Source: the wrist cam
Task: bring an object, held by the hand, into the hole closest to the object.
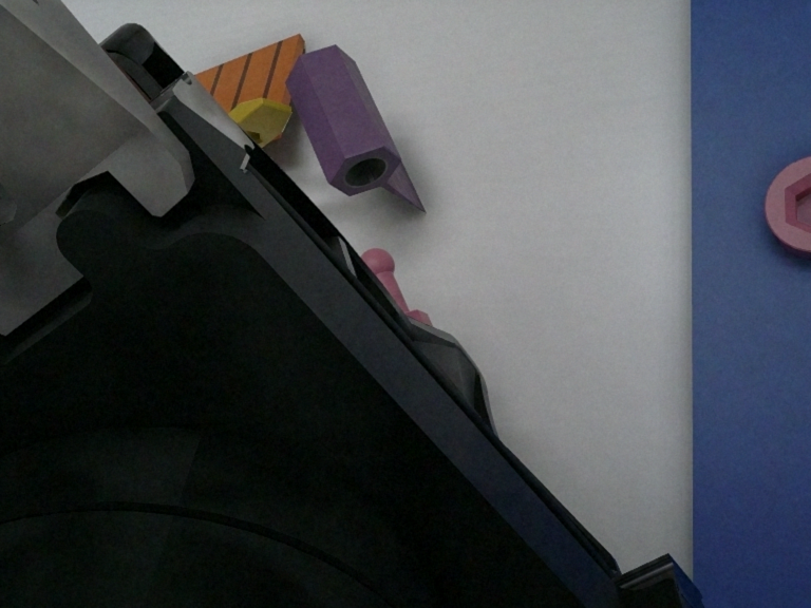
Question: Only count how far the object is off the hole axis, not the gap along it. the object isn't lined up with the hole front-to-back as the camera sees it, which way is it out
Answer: forward, toward the camera
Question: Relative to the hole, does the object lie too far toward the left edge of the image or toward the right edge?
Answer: It lies too far toward the left edge.
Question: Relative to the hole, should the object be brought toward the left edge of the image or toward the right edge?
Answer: It should be brought toward the right edge.
